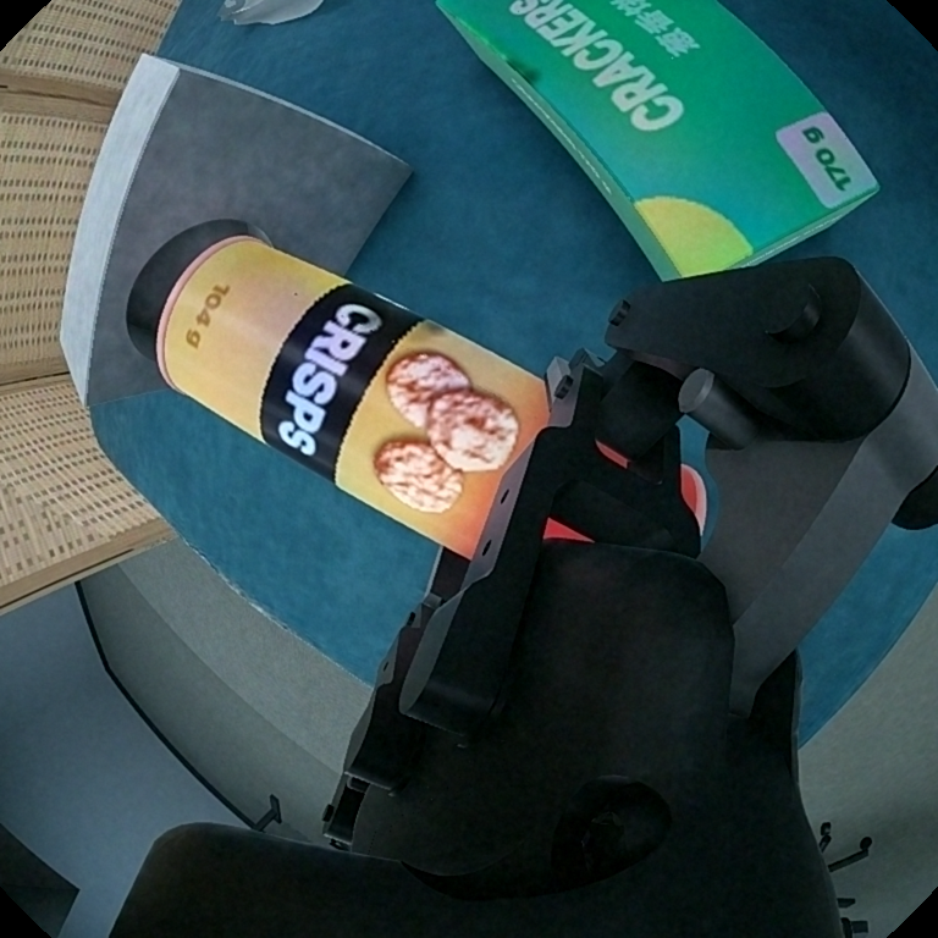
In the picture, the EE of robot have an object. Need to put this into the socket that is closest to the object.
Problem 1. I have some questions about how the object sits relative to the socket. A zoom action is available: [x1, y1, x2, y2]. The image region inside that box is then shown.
[60, 130, 630, 700]
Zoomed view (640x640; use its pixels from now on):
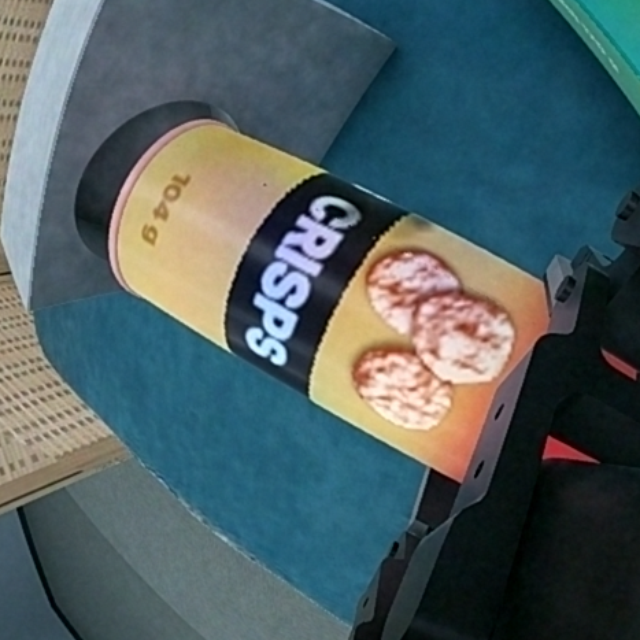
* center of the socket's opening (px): (162, 187)
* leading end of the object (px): (179, 209)
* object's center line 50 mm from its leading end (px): (303, 275)
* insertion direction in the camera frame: [-0.69, -0.71, 0.11]
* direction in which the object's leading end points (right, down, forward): [-0.88, -0.48, -0.03]
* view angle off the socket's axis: 43°
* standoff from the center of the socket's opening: 13 mm
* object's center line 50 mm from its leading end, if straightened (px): (262, 313)
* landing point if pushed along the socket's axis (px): (163, 187)
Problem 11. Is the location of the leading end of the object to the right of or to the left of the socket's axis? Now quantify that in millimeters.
0 mm
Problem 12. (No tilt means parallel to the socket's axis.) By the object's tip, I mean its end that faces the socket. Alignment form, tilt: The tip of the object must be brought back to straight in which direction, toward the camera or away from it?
The tip must be brought back 4° away from the camera.
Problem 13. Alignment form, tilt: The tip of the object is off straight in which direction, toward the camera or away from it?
The tip is off straight by 4° toward the camera.
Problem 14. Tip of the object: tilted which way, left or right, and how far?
18° to the left
